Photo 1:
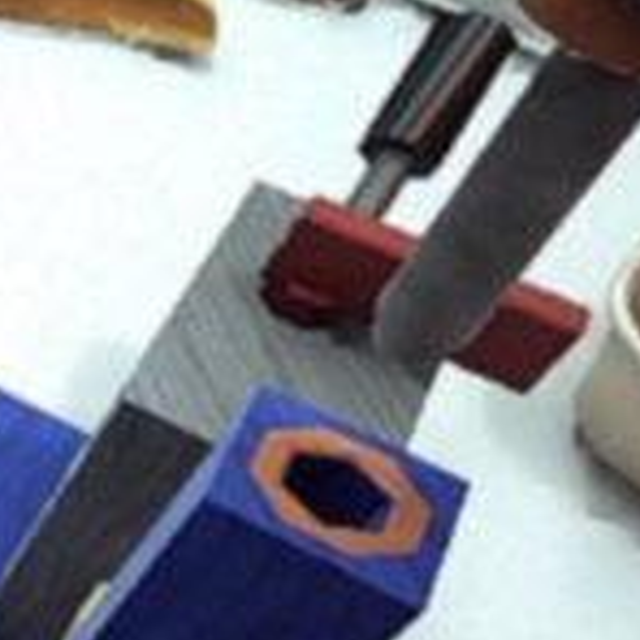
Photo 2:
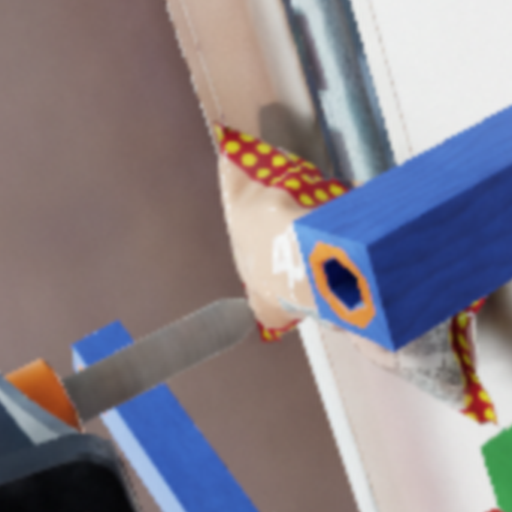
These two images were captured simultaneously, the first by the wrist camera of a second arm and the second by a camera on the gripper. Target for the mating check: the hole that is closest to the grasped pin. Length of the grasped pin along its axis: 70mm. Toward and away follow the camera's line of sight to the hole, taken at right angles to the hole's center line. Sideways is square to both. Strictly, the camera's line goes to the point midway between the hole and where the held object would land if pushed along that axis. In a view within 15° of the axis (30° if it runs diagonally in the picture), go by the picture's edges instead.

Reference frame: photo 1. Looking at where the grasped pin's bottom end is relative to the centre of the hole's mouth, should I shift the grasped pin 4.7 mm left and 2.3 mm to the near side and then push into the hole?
No. That move goes the wrong way. Swing the grasped pin's tail end 3° right, pivoting on its leading end. Move the grasped pin 4.7 mm right and 2.3 mm to the near side. Then slide it straight in.
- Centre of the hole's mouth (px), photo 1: (338, 488)
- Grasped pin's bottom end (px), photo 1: (402, 348)
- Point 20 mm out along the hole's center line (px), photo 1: (429, 386)
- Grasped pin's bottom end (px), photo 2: (248, 311)
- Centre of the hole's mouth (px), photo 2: (340, 284)
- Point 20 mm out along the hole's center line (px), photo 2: (267, 326)
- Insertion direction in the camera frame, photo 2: [0.85, -0.42, 0.31]
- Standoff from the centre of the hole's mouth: 21.1 mm
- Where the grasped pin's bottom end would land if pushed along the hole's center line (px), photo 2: (325, 268)
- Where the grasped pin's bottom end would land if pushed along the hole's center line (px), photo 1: (310, 457)
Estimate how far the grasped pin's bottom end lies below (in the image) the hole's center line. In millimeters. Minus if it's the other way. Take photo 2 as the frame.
-4.8
